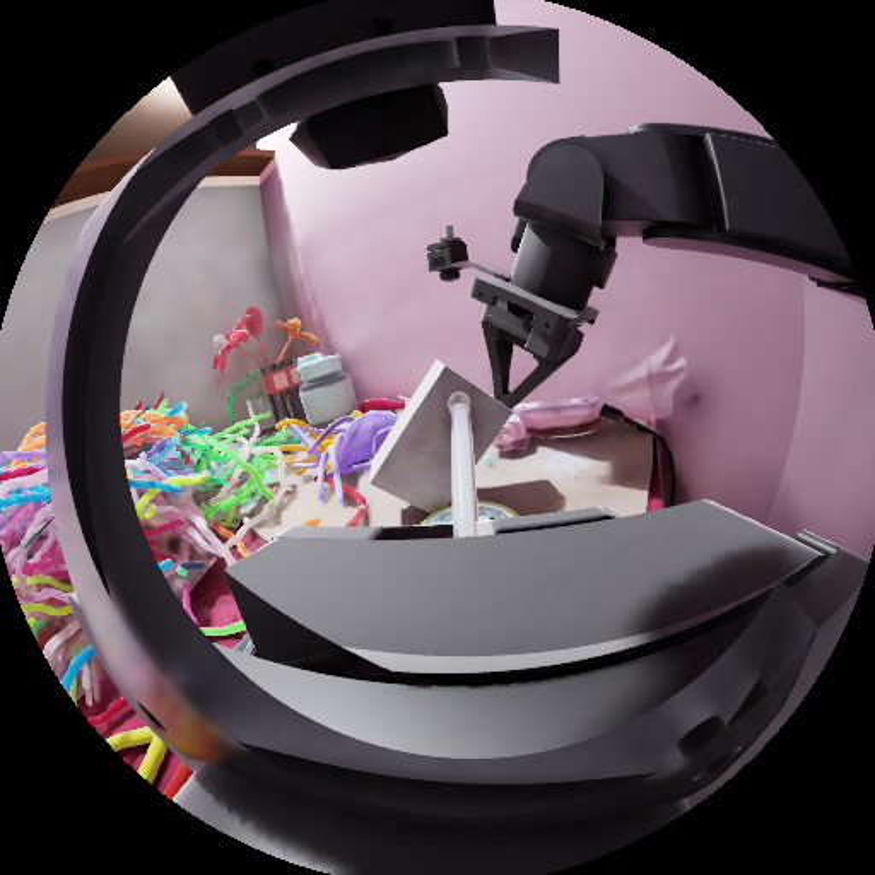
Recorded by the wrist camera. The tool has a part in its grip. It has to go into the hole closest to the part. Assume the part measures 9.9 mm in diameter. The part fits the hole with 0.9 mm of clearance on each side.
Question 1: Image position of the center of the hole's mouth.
[458, 402]
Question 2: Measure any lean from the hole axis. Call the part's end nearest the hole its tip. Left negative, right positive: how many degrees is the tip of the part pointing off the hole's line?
9°
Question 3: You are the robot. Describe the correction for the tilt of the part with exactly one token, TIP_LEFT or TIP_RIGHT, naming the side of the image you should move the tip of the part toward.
TIP_LEFT
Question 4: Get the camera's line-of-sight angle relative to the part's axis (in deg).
40°
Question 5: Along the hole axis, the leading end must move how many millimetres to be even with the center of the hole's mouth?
Can't tell exactly from this far: about 0 to 5 mm. A closer look would settle it.
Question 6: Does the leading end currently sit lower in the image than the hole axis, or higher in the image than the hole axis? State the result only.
Lower
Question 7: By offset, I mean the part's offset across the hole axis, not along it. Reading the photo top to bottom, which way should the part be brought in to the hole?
Toward the top
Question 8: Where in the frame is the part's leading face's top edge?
[460, 403]
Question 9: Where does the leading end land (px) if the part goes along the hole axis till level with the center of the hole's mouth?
[459, 409]
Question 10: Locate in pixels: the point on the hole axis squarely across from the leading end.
[460, 403]
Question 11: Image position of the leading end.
[460, 410]
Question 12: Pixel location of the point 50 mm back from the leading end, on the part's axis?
[464, 489]
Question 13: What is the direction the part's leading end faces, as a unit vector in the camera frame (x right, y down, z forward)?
[0.02, -0.71, 0.70]
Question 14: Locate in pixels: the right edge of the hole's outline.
[469, 401]
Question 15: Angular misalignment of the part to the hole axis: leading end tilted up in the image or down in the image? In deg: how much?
Up, 25°
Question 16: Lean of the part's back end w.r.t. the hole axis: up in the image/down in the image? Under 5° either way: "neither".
Down
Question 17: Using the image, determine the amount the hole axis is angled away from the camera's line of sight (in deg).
18°
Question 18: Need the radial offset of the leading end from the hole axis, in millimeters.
3.9 mm
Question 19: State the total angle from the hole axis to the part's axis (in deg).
27°
